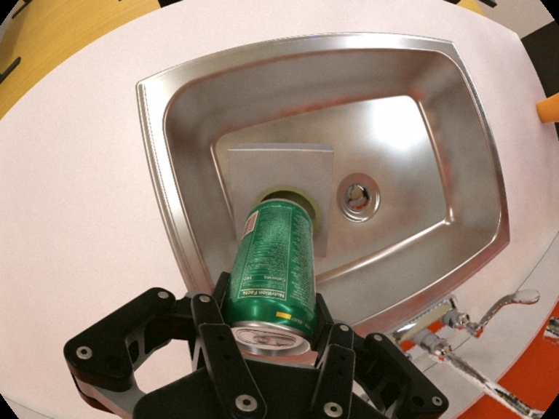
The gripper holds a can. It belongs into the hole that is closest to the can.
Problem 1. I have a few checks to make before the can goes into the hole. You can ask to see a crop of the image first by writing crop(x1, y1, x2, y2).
crop(160, 50, 460, 350)
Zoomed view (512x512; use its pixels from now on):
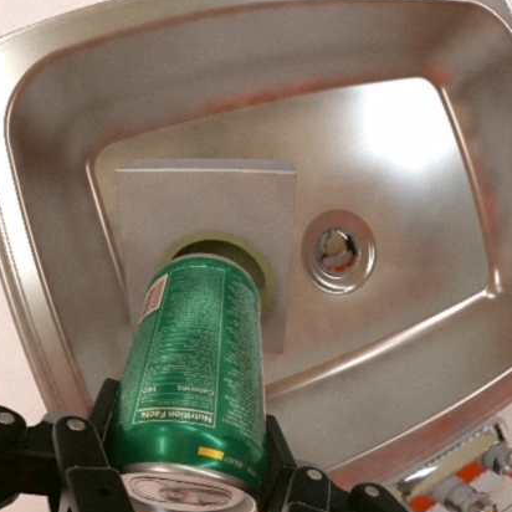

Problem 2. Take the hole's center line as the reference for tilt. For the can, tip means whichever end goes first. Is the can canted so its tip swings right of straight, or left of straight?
Left

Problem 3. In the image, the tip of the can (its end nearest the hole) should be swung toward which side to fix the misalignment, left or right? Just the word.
right

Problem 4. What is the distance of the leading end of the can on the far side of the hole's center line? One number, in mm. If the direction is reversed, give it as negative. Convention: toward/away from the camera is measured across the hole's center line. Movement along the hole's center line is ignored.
-12.2

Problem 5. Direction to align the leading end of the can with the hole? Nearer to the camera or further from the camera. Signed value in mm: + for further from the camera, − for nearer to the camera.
+12.2

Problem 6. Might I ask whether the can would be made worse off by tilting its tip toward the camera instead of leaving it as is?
Yes

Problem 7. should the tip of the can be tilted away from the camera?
yes
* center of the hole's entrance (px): (214, 288)
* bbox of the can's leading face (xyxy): [151, 252, 257, 333]
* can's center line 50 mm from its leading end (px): (193, 378)
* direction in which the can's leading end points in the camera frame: [0.08, -0.60, 0.80]
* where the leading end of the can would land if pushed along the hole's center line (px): (214, 268)
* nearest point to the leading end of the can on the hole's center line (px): (204, 318)
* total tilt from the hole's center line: 13°
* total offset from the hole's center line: 12.8 mm
